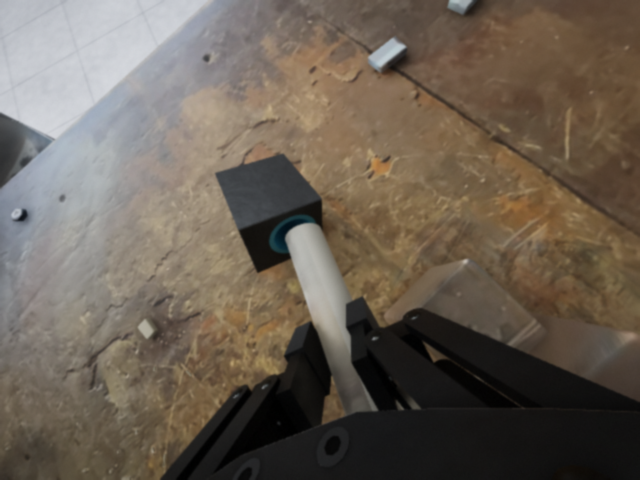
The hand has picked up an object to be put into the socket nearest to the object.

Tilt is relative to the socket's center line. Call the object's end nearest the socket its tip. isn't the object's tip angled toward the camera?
yes
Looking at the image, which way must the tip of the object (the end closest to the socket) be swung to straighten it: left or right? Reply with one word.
left
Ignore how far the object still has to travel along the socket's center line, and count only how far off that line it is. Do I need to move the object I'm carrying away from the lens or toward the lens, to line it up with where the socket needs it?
I need to move it away from the lens.
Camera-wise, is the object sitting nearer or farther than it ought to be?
nearer
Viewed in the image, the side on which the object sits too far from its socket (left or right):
Right
